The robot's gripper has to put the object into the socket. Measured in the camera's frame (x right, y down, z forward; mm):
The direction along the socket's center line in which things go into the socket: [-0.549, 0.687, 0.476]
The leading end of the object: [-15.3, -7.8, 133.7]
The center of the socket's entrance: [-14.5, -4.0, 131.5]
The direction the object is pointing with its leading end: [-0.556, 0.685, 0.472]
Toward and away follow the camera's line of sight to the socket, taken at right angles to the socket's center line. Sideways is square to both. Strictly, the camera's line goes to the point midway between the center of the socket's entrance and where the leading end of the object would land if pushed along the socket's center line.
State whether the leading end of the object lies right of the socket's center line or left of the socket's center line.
Left

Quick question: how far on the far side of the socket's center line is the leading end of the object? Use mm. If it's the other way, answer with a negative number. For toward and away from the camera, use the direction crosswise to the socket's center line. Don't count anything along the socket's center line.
3.5

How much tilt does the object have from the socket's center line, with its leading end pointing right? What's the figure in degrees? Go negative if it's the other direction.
0
